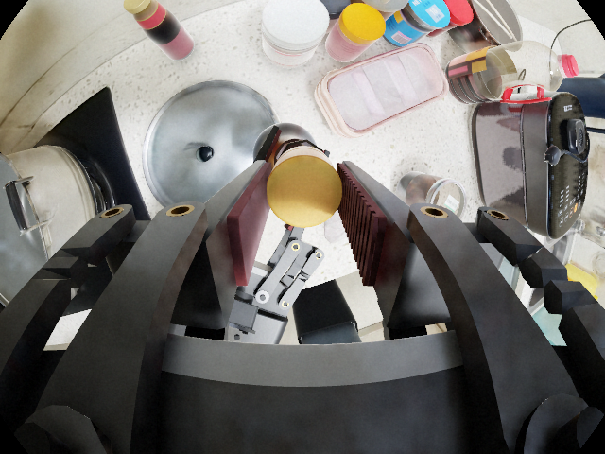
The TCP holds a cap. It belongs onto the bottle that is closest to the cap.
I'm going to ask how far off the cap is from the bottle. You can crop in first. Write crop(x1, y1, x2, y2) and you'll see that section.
crop(240, 90, 360, 210)
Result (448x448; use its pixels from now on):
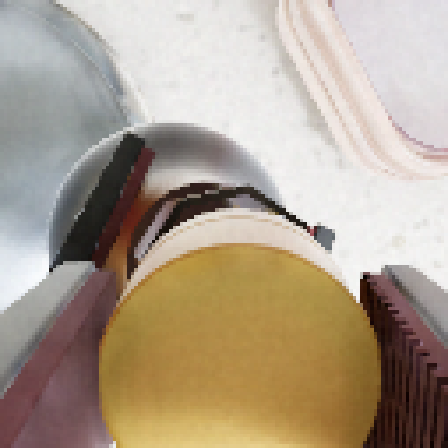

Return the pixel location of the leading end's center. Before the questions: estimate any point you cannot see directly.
[237, 318]

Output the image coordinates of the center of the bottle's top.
[232, 275]

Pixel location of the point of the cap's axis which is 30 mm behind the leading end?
[239, 382]

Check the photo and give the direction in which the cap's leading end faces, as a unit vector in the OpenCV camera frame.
[0.00, -0.45, 0.89]

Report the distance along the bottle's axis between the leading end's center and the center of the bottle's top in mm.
Unclear when looking along the axis: probably 0 to 9 mm. A look from the side would help.

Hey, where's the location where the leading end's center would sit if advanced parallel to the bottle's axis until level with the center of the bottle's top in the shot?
[232, 314]

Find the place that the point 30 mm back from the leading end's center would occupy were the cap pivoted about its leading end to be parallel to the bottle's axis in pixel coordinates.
[273, 346]

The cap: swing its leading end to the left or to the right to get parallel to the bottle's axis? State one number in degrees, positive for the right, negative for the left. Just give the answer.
-8

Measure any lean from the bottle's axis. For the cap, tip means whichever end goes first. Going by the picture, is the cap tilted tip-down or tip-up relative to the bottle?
tip-up

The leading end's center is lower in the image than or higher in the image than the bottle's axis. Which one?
lower
